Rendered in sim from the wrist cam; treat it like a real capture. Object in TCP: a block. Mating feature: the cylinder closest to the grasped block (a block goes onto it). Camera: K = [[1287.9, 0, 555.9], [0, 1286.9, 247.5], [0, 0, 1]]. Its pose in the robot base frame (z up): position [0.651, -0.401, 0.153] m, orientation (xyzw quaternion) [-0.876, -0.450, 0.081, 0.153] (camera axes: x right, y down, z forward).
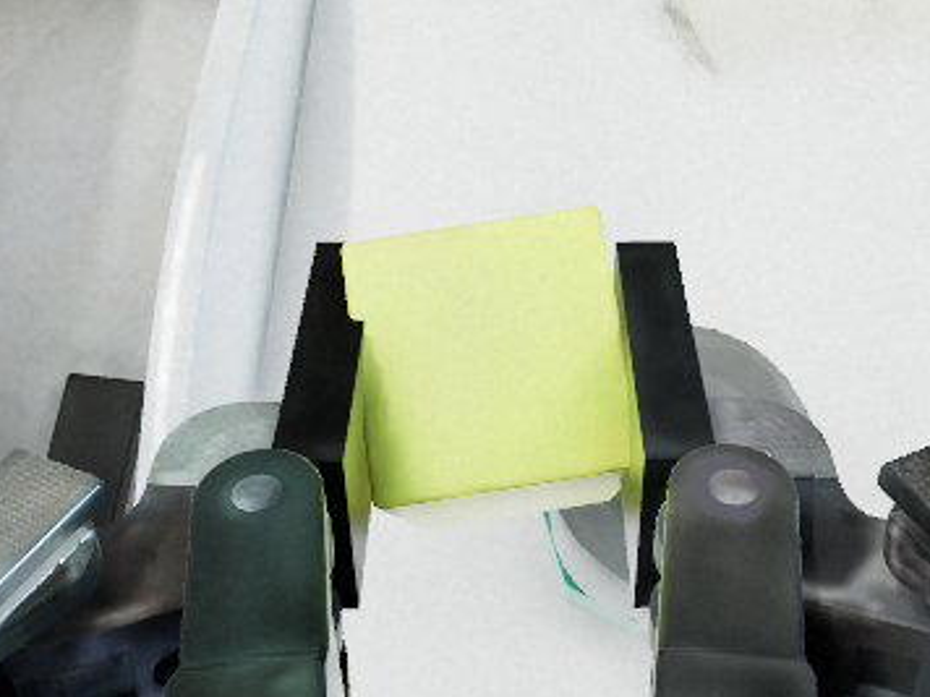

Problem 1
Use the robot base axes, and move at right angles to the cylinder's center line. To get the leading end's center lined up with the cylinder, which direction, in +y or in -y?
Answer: +y

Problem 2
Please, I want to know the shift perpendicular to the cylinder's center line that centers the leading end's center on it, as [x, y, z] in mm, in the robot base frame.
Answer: [19.9, 19.9, 0.0]

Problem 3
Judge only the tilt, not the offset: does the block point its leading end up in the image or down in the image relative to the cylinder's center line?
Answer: Up

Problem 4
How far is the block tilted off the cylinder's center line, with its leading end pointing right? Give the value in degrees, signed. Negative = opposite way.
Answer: -1

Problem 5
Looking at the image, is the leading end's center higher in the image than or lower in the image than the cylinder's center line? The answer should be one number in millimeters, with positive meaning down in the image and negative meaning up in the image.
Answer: -4.7

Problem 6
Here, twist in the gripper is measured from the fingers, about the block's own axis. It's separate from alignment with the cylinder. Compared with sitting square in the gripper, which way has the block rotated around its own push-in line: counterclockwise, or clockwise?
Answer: It has rotated counterclockwise, by 8 degrees.

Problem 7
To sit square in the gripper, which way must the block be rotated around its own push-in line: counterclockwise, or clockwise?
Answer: It must be rotated clockwise, by 8 degrees.
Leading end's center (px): [503, 419]
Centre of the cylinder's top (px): [680, 460]
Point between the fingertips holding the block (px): [499, 304]
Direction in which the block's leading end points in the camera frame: [-0.01, 0.25, 0.97]
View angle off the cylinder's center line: 12°
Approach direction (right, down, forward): [0.00, 0.34, 0.94]

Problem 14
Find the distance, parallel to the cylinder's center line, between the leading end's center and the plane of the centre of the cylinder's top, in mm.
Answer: Can't tell exactly from nearly end-on: probably 0 to 15 mm. A side view would help.
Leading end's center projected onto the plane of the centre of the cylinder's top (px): [506, 431]
